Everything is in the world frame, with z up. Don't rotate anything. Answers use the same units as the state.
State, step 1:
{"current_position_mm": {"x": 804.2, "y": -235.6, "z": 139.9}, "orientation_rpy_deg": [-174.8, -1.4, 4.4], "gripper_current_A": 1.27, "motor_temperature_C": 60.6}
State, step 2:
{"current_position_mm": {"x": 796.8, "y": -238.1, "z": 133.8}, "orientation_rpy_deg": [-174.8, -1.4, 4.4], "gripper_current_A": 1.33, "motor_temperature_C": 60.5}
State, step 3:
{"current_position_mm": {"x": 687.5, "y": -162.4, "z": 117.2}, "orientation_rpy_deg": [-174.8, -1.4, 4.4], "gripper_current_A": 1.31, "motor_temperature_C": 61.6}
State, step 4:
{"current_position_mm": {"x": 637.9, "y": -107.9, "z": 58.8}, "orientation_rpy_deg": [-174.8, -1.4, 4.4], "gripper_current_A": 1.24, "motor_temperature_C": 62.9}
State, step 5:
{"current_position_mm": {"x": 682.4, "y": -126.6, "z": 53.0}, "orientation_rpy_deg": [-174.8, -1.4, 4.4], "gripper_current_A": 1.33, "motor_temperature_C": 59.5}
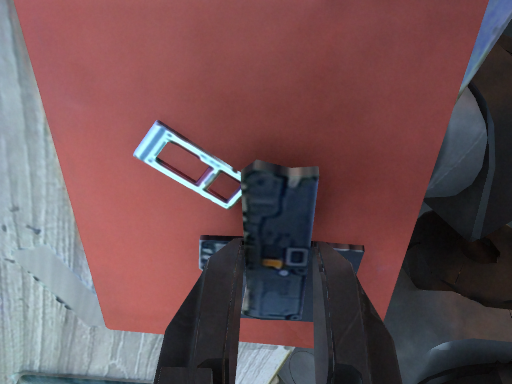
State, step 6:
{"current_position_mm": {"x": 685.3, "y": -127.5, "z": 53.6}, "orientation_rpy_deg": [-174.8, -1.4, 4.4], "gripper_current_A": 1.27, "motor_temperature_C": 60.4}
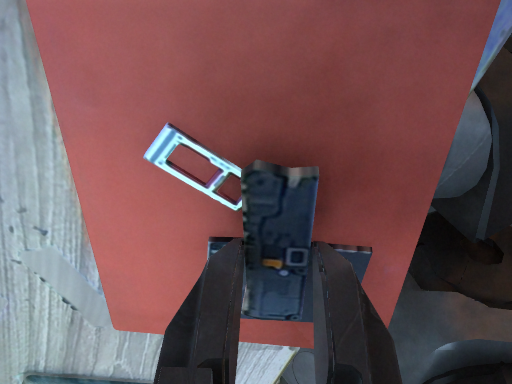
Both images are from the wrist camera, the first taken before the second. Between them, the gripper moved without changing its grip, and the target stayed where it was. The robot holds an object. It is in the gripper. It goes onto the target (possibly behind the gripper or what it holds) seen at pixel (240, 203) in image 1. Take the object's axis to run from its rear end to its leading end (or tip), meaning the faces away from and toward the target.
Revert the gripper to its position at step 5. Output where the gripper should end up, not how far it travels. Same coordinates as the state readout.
{"x": 682.4, "y": -126.6, "z": 53.0}
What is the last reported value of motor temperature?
60.4 C
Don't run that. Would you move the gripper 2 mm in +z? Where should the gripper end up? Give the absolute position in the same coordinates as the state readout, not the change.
{"x": 685.3, "y": -127.5, "z": 55.6}
